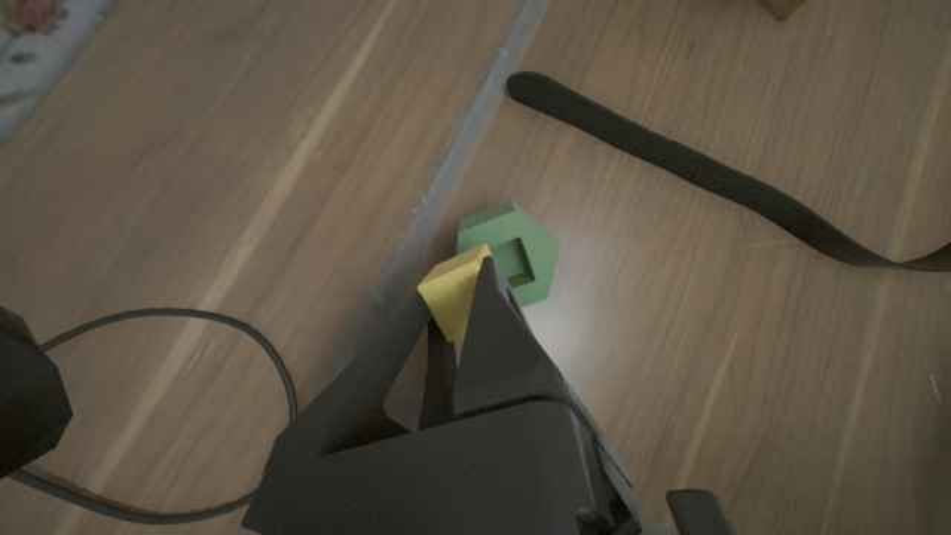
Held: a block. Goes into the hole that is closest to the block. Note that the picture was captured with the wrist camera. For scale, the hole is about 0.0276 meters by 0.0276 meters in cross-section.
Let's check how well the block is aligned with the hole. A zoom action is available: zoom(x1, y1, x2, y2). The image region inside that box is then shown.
zoom(340, 200, 550, 410)
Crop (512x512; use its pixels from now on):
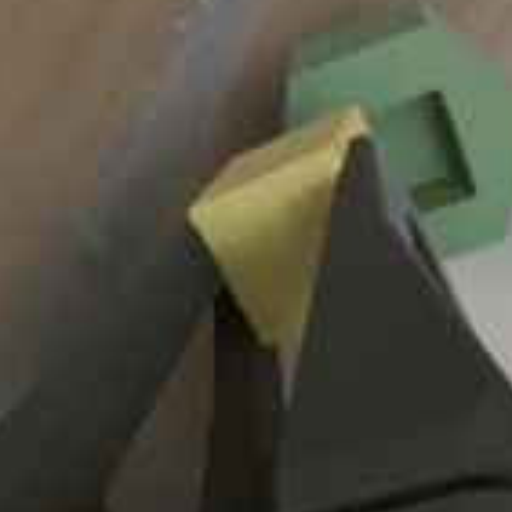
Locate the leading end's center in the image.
[325, 192]
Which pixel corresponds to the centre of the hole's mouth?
[401, 163]
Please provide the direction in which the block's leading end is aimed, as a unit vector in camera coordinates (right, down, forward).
[0.17, -0.32, 0.93]
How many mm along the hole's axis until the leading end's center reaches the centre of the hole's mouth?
31.2 mm
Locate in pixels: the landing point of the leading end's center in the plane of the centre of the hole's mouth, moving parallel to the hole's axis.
[328, 132]
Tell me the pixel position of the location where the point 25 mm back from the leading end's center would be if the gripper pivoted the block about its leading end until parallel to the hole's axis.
[321, 260]
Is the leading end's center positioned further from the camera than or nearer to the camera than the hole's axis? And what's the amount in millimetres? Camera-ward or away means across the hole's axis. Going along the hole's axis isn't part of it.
Nearer, 8.6 mm
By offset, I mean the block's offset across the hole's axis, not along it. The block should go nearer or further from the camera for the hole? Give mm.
Further, 8.6 mm.
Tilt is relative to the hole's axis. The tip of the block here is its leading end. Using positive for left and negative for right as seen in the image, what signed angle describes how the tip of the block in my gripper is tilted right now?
-8.6°
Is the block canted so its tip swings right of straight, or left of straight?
Right
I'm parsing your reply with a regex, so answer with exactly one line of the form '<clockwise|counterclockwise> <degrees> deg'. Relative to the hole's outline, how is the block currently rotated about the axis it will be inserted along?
counterclockwise 5.9 deg
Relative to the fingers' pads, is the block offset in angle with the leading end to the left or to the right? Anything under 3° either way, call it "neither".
neither
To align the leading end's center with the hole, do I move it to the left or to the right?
Right
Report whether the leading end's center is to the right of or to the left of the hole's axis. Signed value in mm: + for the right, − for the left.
-15.7
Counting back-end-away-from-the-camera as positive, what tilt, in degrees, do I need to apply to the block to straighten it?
4.8 degrees
